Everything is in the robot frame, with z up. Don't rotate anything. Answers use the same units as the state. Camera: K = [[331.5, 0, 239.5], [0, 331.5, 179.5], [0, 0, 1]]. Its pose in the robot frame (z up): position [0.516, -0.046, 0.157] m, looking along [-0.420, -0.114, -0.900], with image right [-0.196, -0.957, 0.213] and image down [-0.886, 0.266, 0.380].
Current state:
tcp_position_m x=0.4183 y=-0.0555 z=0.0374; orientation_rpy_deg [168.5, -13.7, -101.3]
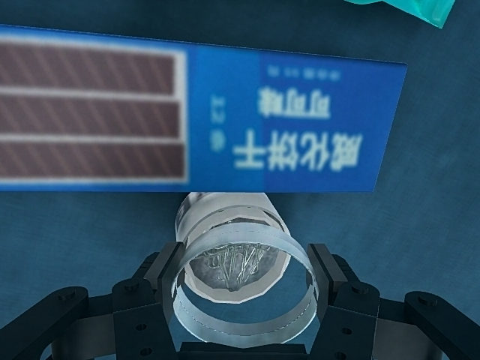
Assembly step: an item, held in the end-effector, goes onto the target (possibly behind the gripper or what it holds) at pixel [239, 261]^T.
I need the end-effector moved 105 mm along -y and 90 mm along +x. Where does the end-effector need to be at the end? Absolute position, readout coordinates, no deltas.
x=0.5083 y=-0.1605 z=0.0374
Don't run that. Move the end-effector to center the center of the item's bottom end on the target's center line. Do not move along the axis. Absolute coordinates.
x=0.4155 y=-0.0556 z=0.0374
